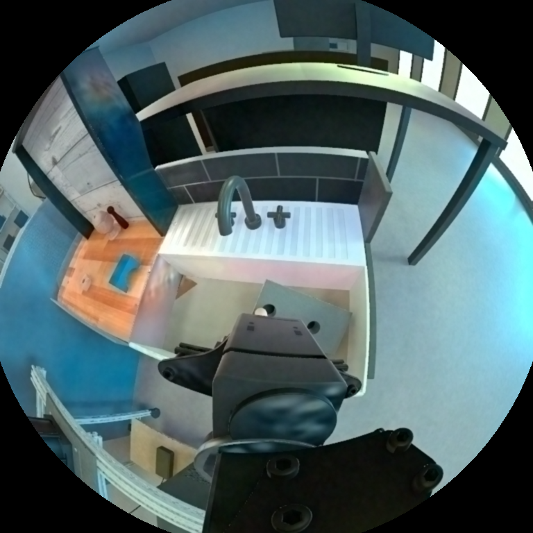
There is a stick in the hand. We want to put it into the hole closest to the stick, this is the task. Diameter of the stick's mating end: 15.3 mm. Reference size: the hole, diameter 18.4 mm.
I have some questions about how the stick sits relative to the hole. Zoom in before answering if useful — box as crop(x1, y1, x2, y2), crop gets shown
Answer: crop(210, 260, 310, 360)
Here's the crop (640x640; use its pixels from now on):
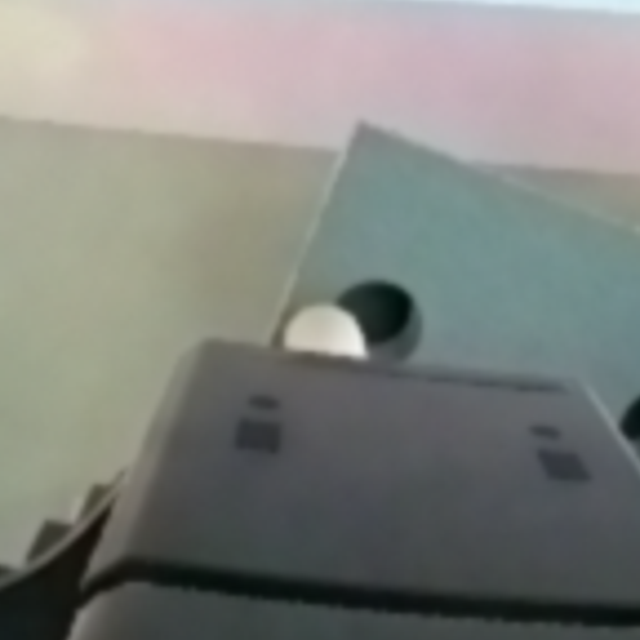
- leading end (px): (323, 342)
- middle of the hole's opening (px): (375, 326)
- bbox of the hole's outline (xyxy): [328, 280, 422, 371]
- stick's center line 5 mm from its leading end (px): (323, 347)
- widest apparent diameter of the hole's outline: 94 px
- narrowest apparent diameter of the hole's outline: 90 px
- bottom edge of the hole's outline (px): (375, 371)
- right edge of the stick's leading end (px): (362, 342)
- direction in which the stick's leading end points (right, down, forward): [-0.05, 0.06, 1.00]
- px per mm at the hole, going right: 5.1
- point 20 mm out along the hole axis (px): (380, 346)

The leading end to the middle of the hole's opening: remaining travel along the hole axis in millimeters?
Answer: Can't tell exactly when looking along the axis: probably 0 to 24 mm. A look from the side would help.
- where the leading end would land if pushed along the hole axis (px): (323, 340)
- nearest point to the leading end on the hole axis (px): (376, 328)
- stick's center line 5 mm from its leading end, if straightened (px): (323, 347)

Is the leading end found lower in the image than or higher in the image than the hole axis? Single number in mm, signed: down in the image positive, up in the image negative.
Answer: 2.8

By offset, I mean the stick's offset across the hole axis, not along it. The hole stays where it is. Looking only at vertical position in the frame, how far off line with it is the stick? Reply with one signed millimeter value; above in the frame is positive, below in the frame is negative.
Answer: -2.8 mm
